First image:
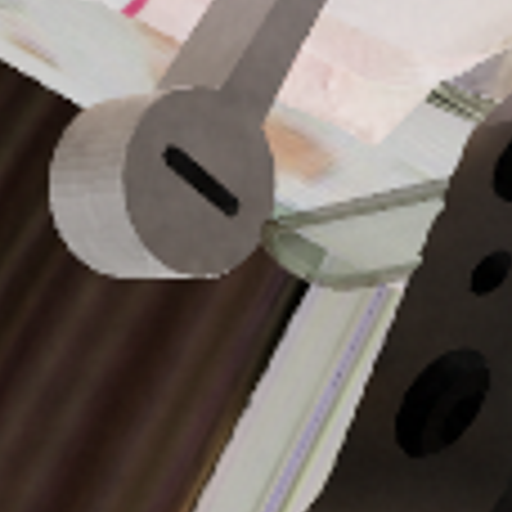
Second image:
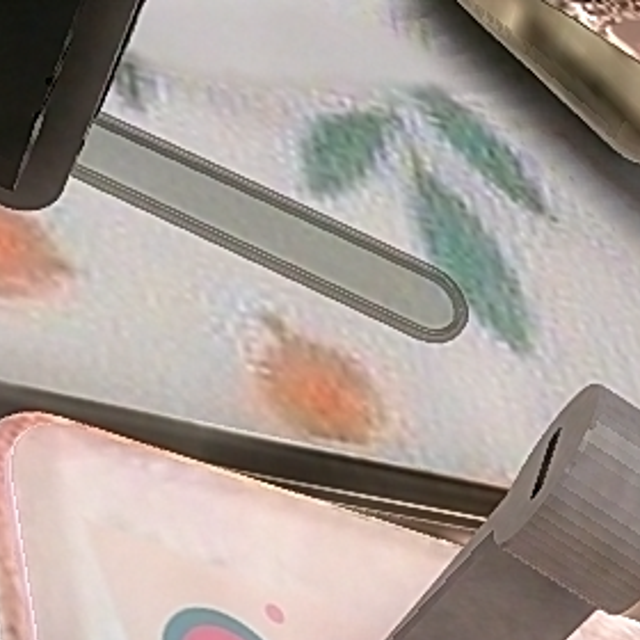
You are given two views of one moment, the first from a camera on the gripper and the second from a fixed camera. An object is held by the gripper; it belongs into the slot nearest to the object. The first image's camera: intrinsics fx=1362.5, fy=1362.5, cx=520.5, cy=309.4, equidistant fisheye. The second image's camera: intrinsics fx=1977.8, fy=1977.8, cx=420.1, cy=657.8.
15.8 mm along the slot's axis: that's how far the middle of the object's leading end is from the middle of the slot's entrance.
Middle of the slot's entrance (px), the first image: [202, 181]
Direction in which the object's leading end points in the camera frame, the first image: [-0.72, 0.11, 0.69]
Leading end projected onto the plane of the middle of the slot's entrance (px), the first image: [186, 260]
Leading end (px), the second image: [466, 321]
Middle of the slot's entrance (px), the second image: [545, 463]
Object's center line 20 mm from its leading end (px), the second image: [290, 241]
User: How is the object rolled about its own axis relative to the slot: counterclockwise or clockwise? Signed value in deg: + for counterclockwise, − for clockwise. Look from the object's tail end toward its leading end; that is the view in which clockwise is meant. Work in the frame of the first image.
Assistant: -2
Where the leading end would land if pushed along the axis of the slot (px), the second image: [591, 402]
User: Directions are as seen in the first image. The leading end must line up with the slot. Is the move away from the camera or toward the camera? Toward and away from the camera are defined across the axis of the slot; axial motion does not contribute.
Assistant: Away
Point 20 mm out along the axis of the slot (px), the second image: [389, 364]
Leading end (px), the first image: [281, 261]
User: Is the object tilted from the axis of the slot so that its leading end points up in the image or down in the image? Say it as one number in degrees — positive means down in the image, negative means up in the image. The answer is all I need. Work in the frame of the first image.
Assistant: 8
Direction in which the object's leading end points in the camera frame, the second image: [0.90, 0.37, 0.21]
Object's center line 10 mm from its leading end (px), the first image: [346, 245]
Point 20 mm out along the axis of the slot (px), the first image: [326, 173]
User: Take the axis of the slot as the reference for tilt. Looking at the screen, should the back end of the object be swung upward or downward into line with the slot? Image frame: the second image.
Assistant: upward
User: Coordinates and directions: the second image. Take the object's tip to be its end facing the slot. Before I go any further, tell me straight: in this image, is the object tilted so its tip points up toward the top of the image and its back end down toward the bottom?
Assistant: Yes
